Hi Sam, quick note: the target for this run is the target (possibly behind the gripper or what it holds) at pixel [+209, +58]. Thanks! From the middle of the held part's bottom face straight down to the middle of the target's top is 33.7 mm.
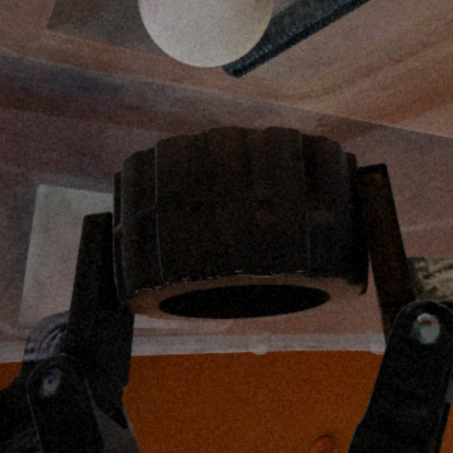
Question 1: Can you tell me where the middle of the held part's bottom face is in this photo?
(236, 179)
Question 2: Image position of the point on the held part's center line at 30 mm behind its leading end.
(243, 297)
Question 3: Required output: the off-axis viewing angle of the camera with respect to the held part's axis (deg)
67 degrees
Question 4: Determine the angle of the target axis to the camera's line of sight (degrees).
63 degrees
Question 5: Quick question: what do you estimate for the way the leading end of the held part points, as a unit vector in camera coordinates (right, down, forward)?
[-0.05, -0.94, 0.33]
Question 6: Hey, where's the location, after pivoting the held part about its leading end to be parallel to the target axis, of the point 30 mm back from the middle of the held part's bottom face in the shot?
(243, 299)
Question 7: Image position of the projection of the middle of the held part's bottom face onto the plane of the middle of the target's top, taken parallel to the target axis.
(230, 57)
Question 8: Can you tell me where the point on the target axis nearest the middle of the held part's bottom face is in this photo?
(214, 180)
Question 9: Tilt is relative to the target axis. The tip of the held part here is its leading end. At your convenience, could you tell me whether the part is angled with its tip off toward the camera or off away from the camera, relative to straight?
Away
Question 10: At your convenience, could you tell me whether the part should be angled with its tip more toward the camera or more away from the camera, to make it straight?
Toward
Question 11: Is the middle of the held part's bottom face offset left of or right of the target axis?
Right
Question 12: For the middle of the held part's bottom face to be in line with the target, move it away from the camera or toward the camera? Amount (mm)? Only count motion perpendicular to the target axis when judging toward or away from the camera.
0.0 mm
